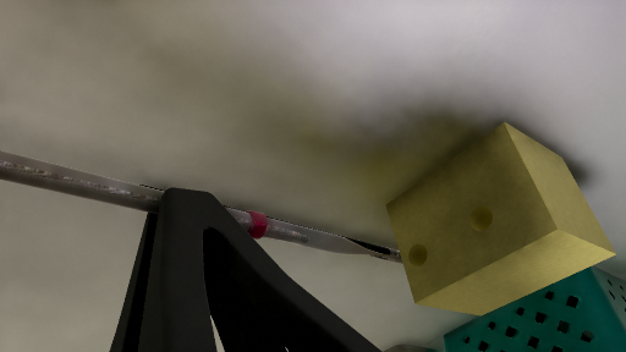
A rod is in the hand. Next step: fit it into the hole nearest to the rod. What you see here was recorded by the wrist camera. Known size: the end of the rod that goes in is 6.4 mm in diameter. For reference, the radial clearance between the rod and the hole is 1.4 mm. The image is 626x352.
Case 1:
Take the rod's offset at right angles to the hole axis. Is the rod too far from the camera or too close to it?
Too far from the camera, by 4.9 mm.

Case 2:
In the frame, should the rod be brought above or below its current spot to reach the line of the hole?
Above

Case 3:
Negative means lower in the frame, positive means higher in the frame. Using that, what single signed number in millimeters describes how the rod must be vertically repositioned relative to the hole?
+3.4 mm

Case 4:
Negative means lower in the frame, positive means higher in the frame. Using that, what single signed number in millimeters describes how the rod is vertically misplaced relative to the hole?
-3.4 mm
